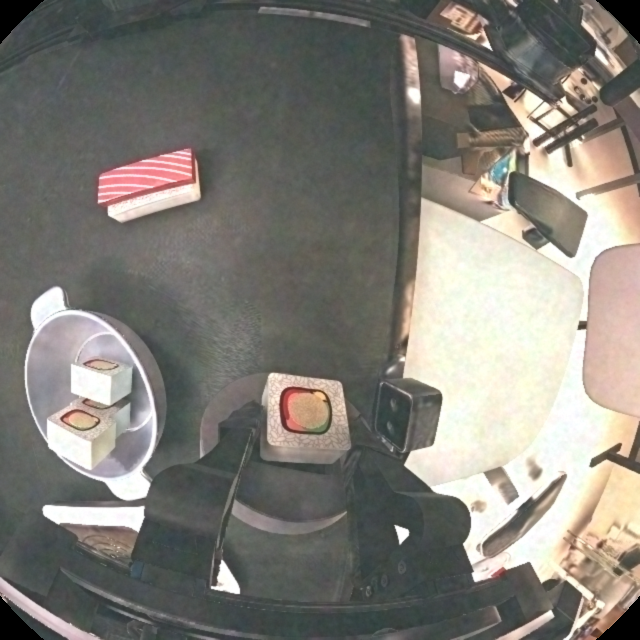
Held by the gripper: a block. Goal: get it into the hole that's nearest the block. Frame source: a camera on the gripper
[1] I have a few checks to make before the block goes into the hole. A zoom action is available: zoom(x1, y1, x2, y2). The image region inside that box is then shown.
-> zoom(220, 370, 360, 510)
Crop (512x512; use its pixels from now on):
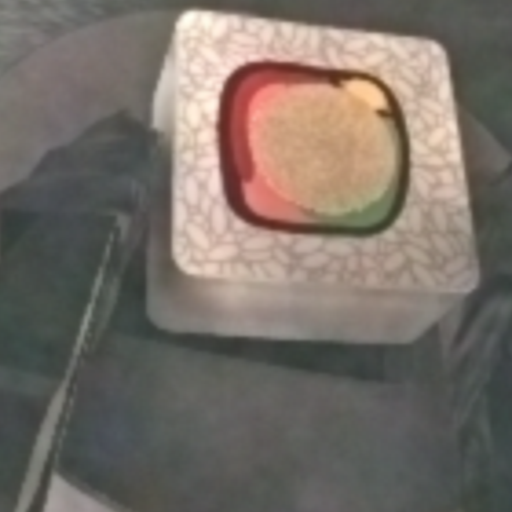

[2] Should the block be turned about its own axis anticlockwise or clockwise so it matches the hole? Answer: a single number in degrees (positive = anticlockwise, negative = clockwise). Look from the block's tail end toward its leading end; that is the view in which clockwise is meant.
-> -8

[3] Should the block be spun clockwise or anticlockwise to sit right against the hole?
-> clockwise

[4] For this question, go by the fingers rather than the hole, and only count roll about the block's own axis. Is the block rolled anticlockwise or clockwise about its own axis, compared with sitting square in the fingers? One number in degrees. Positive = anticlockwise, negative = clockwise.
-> 9

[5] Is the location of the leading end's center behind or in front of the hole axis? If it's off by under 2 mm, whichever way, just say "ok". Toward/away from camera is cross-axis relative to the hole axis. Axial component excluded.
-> ok

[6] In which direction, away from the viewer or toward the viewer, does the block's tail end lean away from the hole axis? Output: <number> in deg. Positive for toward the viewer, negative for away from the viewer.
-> 11

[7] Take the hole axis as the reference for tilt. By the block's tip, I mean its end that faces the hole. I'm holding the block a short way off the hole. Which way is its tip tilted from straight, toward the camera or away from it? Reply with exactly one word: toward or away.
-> away

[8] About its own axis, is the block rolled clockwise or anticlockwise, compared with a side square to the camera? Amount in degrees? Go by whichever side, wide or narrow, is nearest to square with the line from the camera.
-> anticlockwise, 29 degrees

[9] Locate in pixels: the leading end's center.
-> (282, 215)

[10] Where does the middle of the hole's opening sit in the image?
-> (270, 238)

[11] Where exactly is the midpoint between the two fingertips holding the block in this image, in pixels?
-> (303, 163)

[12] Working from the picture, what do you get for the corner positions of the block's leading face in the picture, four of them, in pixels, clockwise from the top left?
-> (153, 87), (398, 115), (421, 344), (143, 330)

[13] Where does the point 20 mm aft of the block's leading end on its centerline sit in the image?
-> (321, 151)

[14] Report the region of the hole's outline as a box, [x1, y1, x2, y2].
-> [100, 100, 413, 386]

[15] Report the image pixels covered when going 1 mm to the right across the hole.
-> 7.0

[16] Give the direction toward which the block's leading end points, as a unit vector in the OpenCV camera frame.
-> [-0.30, 0.70, 0.65]

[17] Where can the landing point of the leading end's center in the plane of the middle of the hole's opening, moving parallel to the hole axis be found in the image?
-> (272, 237)

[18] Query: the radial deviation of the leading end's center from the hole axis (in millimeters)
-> 0.3 mm
